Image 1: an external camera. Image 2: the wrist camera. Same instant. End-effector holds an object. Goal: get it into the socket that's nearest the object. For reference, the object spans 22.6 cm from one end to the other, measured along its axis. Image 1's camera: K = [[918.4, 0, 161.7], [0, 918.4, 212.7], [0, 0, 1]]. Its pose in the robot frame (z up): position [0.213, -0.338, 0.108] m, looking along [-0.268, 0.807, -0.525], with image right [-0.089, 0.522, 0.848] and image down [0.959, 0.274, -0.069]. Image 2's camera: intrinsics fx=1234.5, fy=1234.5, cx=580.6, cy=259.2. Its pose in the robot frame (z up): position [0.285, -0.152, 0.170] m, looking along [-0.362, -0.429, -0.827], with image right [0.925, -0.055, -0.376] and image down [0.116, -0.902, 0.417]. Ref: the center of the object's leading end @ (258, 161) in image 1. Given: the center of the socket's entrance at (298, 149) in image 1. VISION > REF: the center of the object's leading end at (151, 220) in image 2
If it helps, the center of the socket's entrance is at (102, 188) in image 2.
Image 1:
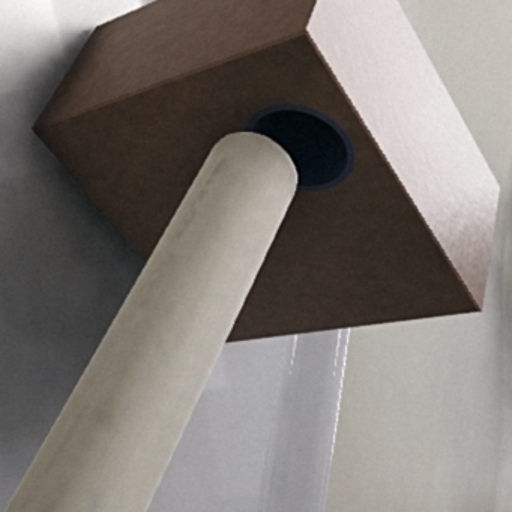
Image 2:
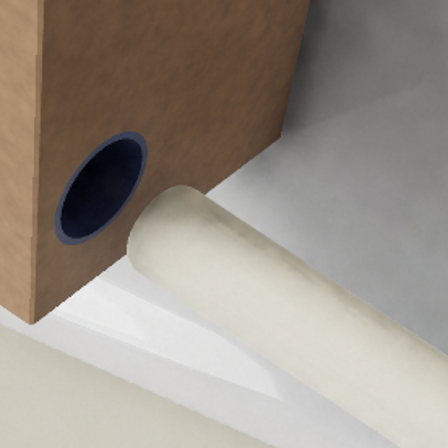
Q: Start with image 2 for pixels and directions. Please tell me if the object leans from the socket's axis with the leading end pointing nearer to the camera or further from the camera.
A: Nearer

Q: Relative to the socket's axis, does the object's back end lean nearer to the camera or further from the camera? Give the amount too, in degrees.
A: 5 deg further

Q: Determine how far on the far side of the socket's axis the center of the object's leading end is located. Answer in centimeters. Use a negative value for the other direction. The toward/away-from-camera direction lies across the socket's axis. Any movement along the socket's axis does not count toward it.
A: +0.52

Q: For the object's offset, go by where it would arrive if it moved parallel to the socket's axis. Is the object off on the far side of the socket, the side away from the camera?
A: Yes

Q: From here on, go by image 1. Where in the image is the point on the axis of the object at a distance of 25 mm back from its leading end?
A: (198, 277)

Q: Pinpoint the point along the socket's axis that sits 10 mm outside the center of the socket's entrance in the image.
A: (282, 193)

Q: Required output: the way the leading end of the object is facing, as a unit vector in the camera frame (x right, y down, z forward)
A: [0.40, -0.68, 0.62]

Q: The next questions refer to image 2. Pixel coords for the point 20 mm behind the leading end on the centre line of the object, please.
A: (268, 298)

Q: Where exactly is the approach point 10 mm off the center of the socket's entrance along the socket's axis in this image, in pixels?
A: (161, 227)

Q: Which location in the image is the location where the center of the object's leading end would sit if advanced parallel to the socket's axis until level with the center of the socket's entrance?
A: (117, 197)

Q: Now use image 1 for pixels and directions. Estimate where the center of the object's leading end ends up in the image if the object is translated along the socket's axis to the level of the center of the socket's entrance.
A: (268, 135)
